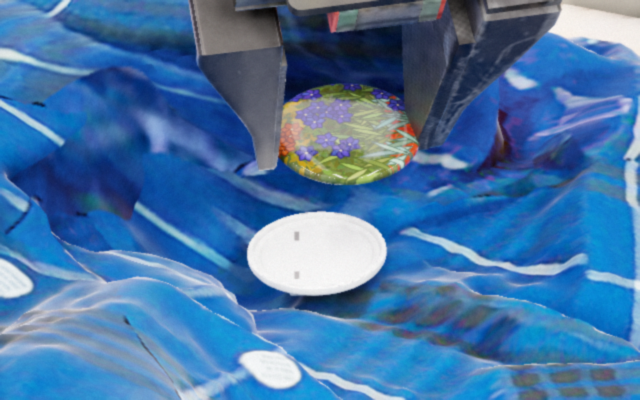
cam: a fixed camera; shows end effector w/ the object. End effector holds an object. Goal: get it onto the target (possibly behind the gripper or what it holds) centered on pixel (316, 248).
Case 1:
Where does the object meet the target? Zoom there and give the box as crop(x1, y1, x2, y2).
crop(210, 40, 570, 400)
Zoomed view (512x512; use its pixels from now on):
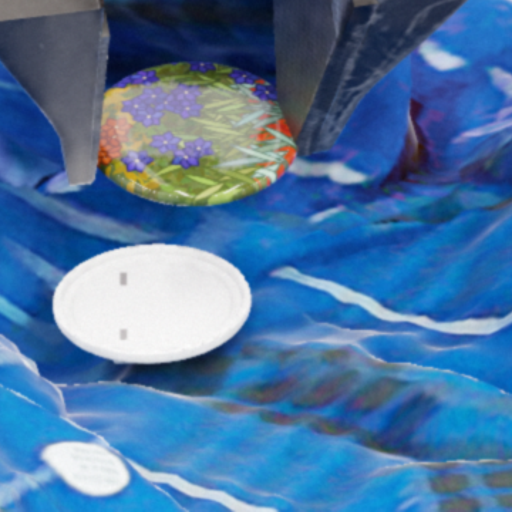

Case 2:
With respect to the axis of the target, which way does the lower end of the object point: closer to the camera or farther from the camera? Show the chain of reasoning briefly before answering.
Lower end at (193, 137)
10 mm back along its center line: (193, 99)
If it were straight, that would be at (191, 94)
The difference has a component of 4.3 px closer to the camera
At about 2.45 px/mm, that's 4.3 / 2.45 = 1.8 mm
Its upper end leans asin(1.8 / 10) = 10° that way, so its lower end points farther from the camera
=> Farther

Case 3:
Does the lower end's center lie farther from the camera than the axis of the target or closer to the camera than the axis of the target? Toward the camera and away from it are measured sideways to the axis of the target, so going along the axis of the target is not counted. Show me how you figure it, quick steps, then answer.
Lower end at (193, 137), target at (151, 296)
Gap along the axis ≈ 37.0 mm
Pushed straight on, it lands at (200, 288)
Its miss has a component of 5.1 px farther from the camera
Scale that way ≈ 2.63 px/mm
Offset = 5.1 / 2.63 = 1.9 mm
=> Farther

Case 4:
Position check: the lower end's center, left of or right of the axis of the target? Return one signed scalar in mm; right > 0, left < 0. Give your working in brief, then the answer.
Lower end at (193, 137), target at (151, 296)
Gap along the axis ≈ 37.0 mm
Pushed straight on, it lands at (200, 288)
Its miss has a component of 48.9 px right
Scale that way ≈ 4.75 px/mm
Offset = 48.9 / 4.75 = 10.3 mm
=> 10.3

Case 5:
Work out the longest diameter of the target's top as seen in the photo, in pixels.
200

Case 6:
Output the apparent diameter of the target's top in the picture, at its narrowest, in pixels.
110

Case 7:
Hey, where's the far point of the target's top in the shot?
(149, 242)

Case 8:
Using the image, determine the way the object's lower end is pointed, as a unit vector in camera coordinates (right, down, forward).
[0.00, 0.74, 0.67]

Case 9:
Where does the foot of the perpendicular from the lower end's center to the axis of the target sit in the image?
(143, 144)

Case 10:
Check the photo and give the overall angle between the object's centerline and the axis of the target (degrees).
10
